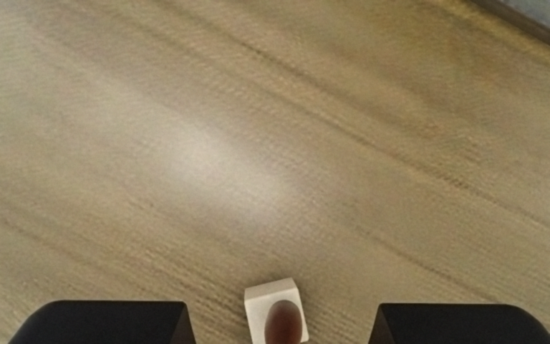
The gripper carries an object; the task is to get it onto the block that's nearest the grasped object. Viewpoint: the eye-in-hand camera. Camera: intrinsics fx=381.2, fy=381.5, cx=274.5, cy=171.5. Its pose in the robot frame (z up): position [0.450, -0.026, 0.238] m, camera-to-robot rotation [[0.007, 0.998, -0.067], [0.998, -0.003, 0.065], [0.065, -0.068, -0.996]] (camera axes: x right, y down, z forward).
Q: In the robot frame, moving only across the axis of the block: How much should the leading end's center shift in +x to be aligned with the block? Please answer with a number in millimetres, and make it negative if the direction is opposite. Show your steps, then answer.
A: Move right ≈ -4.6 mm, along [-0.24, 0.97, 0.00]
Move away from the camera ≈ 2.5 mm, along [0.97, 0.24, 0.00]
x: -4.6 × -0.24 + 2.5 × 0.97 = 3.5 mm
Final answer: 3.5

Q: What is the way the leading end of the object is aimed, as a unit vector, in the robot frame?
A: [-0.05, 0.09, -0.99]

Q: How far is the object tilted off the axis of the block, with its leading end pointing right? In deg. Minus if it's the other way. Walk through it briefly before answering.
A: Leading end at (284, 315)
30 mm back along its center line: (284, 339)
If it were straight, that would be at (290, 336)
The difference has a component of 6.7 px left
At about 2.22 px/mm, that's 6.7 / 2.22 = 3.0 mm
Its tail end leans asin(3.0 / 30) = 6° that way, so its leading end points right
Final answer: 6

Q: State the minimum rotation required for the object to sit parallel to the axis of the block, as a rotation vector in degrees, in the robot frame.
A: [-5, -3, 0]

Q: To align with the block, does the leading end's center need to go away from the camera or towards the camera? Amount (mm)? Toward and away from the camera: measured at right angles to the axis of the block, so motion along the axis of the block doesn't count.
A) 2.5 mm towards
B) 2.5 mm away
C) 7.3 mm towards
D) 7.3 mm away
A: B

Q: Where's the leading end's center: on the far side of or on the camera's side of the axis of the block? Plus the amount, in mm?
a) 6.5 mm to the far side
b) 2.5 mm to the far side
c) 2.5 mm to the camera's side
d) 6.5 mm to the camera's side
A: c

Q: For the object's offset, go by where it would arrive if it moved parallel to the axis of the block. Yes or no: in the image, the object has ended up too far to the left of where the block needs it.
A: No

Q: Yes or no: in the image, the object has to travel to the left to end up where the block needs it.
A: Yes

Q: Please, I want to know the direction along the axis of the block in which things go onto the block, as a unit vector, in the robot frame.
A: [0.00, 0.00, -1.00]

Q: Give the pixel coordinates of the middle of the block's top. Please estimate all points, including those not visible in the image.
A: (276, 320)

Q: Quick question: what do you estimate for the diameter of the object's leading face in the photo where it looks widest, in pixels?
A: 33 px

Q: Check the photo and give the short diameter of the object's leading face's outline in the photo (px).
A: 33 px

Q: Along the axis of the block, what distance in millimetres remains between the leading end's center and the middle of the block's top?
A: 3.0 mm

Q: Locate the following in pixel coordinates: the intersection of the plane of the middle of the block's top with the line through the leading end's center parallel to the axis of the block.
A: (283, 313)

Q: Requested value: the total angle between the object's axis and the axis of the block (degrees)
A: 6 deg
